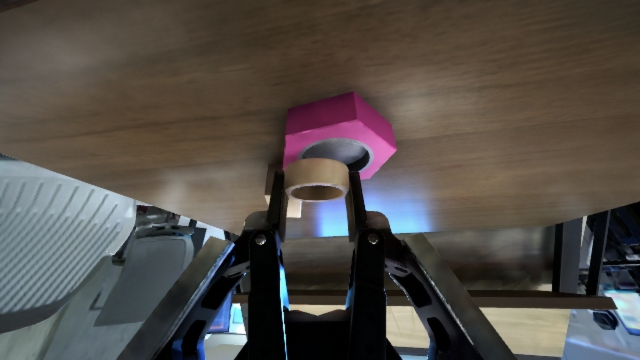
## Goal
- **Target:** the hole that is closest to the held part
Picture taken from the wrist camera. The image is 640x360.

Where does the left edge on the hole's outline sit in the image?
[301, 162]

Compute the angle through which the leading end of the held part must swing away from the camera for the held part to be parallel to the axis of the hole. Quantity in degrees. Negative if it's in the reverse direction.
6

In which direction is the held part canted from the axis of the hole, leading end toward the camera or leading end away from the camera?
Toward

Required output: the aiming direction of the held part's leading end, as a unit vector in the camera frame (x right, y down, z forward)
[-0.02, -0.94, 0.35]

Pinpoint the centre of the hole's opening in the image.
[335, 161]

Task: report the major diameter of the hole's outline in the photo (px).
68 px

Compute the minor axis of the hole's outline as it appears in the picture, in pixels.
36 px

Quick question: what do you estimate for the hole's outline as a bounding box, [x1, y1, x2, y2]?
[301, 140, 369, 176]

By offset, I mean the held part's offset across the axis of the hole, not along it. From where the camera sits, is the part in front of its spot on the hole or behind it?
behind

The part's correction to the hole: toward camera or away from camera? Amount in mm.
Toward camera, 2.9 mm.

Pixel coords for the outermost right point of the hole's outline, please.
[369, 160]

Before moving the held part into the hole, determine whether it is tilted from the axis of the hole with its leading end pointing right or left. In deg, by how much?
0°

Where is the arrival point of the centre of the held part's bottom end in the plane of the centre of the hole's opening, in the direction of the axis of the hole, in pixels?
[316, 164]

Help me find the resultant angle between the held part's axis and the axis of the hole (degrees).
6°
